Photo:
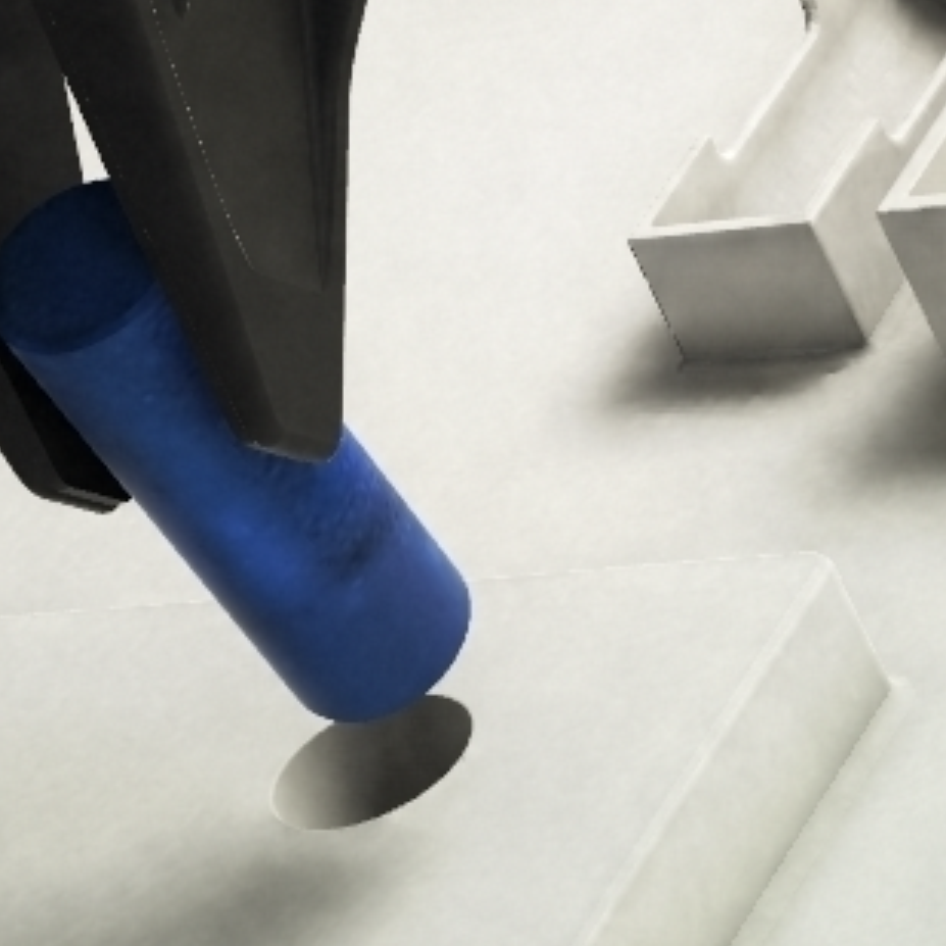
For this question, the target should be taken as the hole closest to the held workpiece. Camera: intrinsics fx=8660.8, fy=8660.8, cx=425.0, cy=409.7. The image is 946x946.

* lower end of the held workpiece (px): (381, 639)
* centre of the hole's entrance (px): (371, 760)
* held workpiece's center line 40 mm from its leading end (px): (135, 333)
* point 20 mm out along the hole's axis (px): (270, 551)
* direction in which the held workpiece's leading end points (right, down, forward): [0.44, 0.57, 0.70]
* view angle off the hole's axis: 61 deg
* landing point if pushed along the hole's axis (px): (454, 792)
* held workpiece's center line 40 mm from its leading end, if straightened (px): (173, 201)
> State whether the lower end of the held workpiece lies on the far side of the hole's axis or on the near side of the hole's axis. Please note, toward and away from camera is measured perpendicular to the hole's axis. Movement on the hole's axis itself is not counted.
near side
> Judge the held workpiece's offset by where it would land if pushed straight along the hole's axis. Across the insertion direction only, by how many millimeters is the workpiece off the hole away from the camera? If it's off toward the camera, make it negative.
-10.3 mm
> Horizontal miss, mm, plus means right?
4.7 mm
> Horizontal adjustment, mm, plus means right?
-4.7 mm
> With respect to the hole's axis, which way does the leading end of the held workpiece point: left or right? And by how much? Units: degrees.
right, 9 deg
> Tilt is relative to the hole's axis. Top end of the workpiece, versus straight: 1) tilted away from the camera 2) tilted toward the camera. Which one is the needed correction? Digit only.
1
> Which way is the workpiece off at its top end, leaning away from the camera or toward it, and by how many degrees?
Toward the camera, 18°
